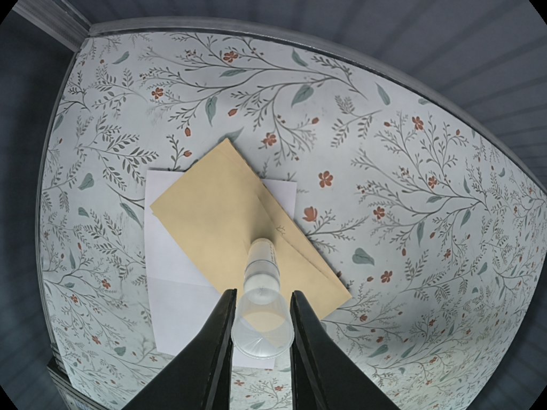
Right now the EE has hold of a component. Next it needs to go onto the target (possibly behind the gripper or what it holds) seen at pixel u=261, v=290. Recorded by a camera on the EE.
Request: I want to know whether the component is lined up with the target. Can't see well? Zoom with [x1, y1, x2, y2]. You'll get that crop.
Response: [210, 230, 330, 350]
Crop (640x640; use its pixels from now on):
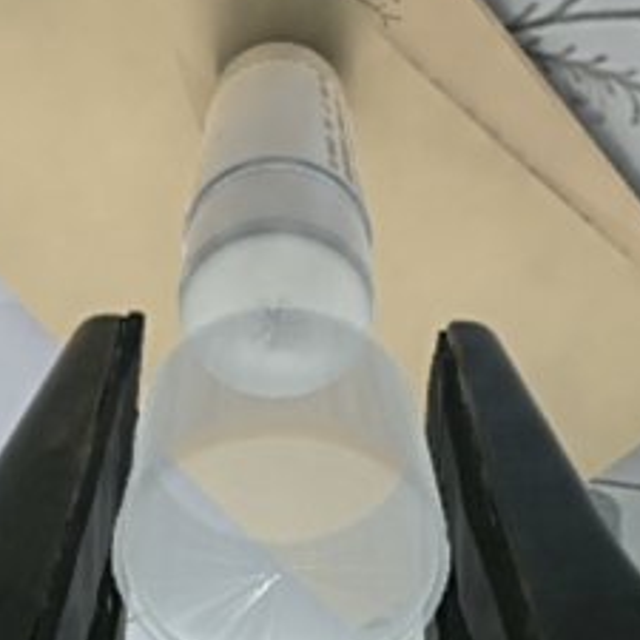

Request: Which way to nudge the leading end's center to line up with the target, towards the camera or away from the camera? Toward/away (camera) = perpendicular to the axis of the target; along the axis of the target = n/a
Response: Away

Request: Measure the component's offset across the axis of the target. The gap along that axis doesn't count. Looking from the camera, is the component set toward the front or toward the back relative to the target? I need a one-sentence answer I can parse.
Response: It is set toward the front.

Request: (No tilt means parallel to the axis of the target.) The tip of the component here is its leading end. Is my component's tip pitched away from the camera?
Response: Yes.

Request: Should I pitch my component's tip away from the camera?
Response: No.

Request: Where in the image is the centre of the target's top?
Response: (276, 323)

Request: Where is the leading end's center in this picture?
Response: (279, 430)

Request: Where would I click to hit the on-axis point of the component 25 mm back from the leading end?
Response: (281, 570)

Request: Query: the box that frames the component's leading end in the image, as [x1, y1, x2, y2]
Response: [140, 303, 418, 545]

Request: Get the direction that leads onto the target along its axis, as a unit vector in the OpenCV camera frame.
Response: [-0.04, -0.08, 1.00]

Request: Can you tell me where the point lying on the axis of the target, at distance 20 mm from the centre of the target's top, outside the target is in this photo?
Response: (275, 410)

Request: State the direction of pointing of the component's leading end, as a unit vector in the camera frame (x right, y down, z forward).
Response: [-0.05, 0.02, 1.00]

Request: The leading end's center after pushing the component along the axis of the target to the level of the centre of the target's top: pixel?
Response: (280, 307)

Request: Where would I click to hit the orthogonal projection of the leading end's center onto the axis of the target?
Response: (275, 448)
